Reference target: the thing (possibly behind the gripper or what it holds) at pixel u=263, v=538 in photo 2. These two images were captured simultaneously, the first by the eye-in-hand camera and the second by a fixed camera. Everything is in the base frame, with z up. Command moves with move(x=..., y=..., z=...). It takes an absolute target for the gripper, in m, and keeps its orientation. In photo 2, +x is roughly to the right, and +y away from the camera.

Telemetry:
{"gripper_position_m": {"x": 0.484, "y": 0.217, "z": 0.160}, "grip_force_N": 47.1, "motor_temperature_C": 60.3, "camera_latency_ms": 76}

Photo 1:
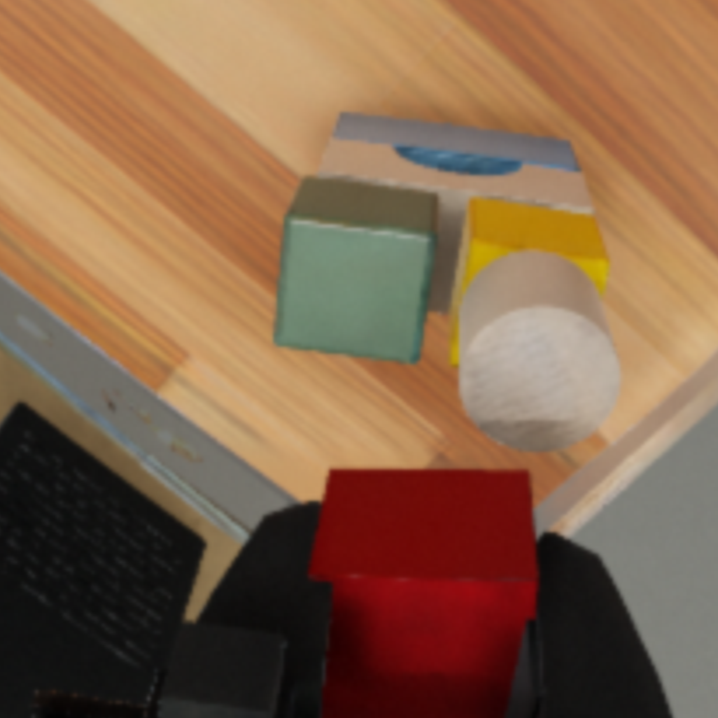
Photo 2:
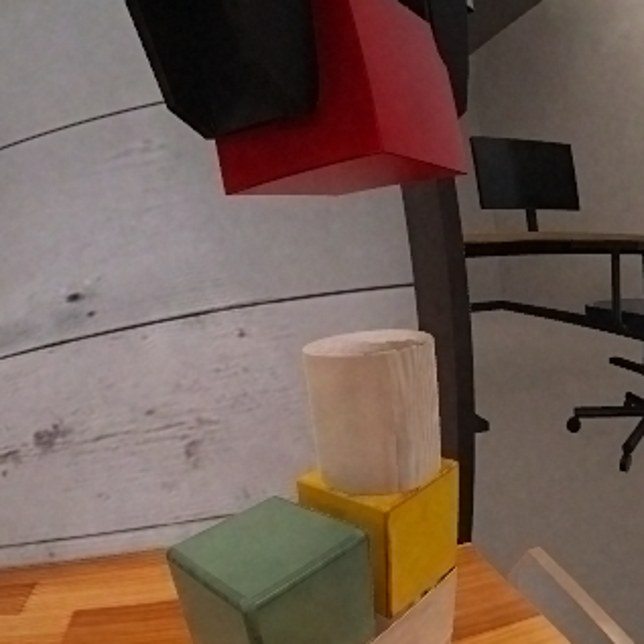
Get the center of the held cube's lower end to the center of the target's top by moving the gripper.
move(x=0.460, y=0.220, z=0.098)
